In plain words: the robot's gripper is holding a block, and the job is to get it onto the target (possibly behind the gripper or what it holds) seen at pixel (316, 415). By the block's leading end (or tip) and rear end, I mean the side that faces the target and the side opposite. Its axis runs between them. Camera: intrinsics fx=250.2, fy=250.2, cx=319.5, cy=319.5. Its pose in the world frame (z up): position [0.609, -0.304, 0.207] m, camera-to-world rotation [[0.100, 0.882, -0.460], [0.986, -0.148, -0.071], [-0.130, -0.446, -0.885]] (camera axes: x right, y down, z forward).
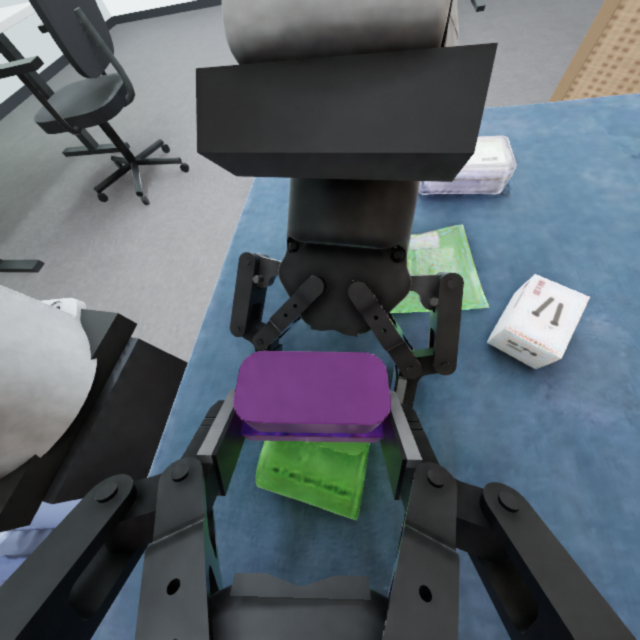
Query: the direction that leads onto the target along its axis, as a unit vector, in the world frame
[0.00, 0.00, -1.00]

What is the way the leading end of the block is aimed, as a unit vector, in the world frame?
[0.08, -0.14, -0.99]

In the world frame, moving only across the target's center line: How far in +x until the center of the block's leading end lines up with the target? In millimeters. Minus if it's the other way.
2.6

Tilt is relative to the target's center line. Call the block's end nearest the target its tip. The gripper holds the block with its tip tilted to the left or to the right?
The tip is tilted to the left.

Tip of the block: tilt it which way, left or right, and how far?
7° to the right

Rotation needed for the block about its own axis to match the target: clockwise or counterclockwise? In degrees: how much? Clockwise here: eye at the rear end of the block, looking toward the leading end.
clockwise, 14°

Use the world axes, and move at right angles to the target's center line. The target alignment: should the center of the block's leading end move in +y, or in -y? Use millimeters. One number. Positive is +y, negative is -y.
0.1

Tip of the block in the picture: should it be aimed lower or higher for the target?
higher

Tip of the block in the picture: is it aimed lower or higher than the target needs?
lower

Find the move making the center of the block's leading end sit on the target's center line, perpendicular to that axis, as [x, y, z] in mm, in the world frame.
[2.6, 0.1, 0.0]

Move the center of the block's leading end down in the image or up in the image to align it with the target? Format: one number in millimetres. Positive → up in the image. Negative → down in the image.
-2.5

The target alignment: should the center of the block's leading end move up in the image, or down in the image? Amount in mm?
down, 2.5 mm

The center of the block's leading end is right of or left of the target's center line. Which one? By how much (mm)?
left, 0.4 mm
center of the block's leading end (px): (314, 409)
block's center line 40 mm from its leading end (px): (312, 386)
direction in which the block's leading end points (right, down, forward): [0.00, 0.53, 0.85]
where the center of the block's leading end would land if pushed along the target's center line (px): (315, 410)
